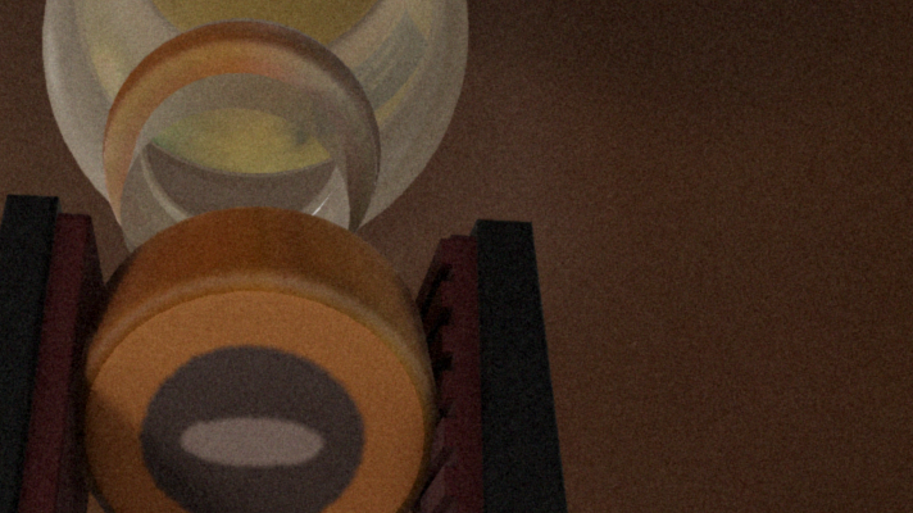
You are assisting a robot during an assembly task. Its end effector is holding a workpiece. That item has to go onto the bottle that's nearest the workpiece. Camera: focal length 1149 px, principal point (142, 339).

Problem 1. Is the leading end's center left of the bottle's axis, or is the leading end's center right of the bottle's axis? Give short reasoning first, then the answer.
Leading end at (253, 362), bottle at (237, 177)
Gap along the axis ≈ 36.6 mm
Pushed straight on, it lands at (263, 201)
Its miss has a component of 27.3 px right
Scale that way ≈ 8.19 px/mm
Offset = 27.3 / 8.19 = 3.3 mm
Answer: Right

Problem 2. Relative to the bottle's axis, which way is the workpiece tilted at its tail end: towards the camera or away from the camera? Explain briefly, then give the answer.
Leading end at (253, 362)
10 mm back along its center line: (252, 419)
If it were straight, that would be at (250, 422)
The difference has a component of 3.9 px towards the camera
At about 9.18 px/mm, that's 3.9 / 9.18 = 0.4 mm
Its tail end leans asin(0.4 / 10) = 2° that way, so its leading end points away from the camera
Answer: Towards

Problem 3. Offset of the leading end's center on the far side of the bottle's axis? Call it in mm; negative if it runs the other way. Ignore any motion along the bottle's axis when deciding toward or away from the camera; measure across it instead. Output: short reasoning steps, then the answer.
Leading end at (253, 362), bottle at (237, 177)
Gap along the axis ≈ 36.6 mm
Pushed straight on, it lands at (263, 201)
Its miss has a component of 22.9 px away from the camera
Scale that way ≈ 7.51 px/mm
Offset = 22.9 / 7.51 = 3.0 mm
Answer: 3.0

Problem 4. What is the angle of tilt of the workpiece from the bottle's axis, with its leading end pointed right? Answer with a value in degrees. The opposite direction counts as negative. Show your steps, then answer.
Leading end at (253, 362)
10 mm back along its center line: (252, 419)
If it were straight, that would be at (250, 422)
The difference has a component of 1.5 px right
At about 11.32 px/mm, that's 1.5 / 11.32 = 0.1 mm
Its tail end leans asin(0.1 / 10) = 1° that way, so its leading end points left
Answer: -1
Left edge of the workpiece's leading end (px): (86, 349)
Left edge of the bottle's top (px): (102, 167)
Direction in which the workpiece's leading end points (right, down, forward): [0.10, -0.49, 0.87]
